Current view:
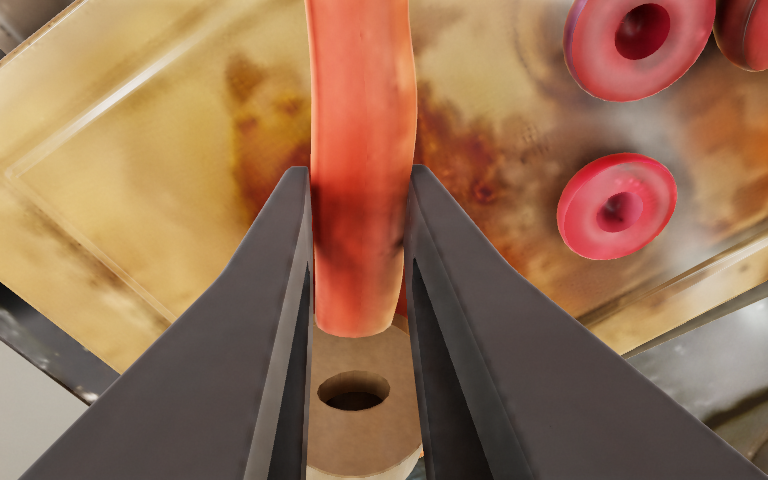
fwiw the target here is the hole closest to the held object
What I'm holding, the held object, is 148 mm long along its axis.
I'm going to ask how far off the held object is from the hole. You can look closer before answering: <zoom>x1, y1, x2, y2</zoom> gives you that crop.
<zoom>150, 100, 530, 480</zoom>
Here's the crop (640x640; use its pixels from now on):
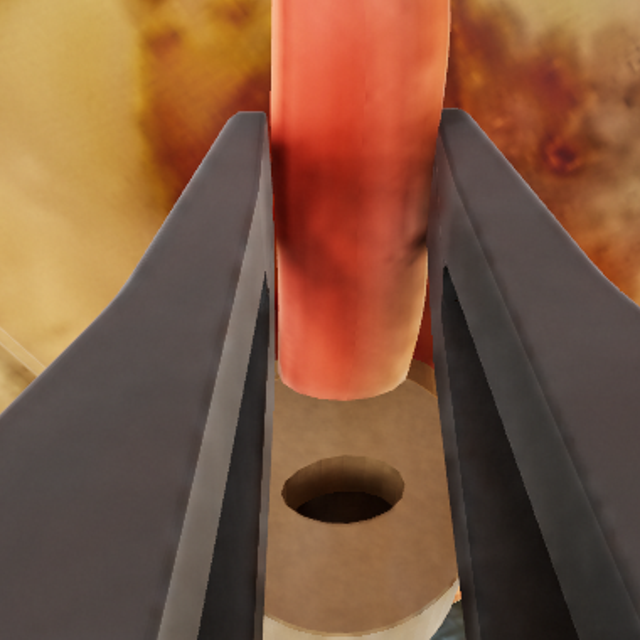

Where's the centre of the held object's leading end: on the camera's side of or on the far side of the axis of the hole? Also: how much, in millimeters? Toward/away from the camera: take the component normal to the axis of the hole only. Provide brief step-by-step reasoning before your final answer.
Leading end at (348, 376), hole at (343, 488)
Gap along the axis ≈ 25.9 mm
Pushed straight in, it lands at (345, 454)
Its miss has a component of 34.8 px away from the camera
Scale that way ≈ 6.77 px/mm
Offset = 34.8 / 6.77 = 5.1 mm
Answer: Far side, 5.1 mm

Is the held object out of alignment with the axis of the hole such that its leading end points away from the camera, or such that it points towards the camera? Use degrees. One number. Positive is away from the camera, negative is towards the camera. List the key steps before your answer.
Leading end at (348, 376)
50 mm back along its center line: (358, 84)
If it were straight, that would be at (358, 118)
The difference has a component of 35.1 px away from the camera
At about 9.14 px/mm, that's 35.1 / 9.14 = 3.8 mm
Its tail end leans asin(3.8 / 50) = 4° that way, so its leading end points towards the camera
Answer: -4

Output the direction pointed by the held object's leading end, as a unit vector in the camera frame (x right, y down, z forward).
[-0.05, 0.60, 0.79]

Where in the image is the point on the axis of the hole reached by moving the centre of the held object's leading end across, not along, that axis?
(346, 415)

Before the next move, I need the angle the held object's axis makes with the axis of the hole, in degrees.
4 degrees
